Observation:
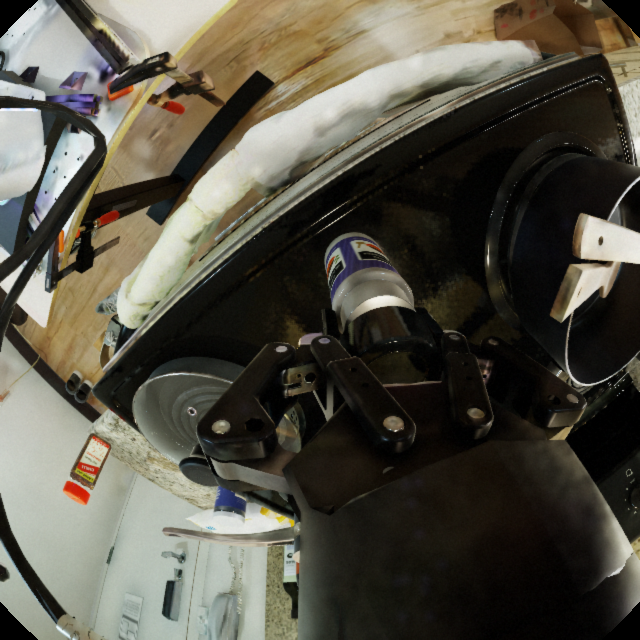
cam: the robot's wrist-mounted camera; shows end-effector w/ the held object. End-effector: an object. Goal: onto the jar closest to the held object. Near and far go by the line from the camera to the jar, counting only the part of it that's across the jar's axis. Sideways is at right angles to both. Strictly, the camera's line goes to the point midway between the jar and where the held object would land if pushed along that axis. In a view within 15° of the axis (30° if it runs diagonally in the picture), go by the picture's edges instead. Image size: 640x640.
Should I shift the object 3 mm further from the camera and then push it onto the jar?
No. That move goes the wrong way. Swing the object's rear end 3° to the right and 7° nearer to the camera, pivoting on its leading end. Move the object 3 mm nearer to the camera. Then guide it straight on.
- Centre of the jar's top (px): [382, 329]
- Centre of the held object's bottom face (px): [385, 342]
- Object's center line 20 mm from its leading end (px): [393, 373]
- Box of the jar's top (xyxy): [344, 294, 418, 359]
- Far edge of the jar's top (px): [392, 356]
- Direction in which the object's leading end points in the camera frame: [-0.03, -0.62, 0.78]
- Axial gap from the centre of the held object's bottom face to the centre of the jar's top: 8 mm
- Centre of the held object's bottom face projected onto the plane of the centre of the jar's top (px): [381, 334]
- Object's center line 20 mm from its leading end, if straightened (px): [394, 369]
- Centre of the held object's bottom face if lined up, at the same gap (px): [385, 337]
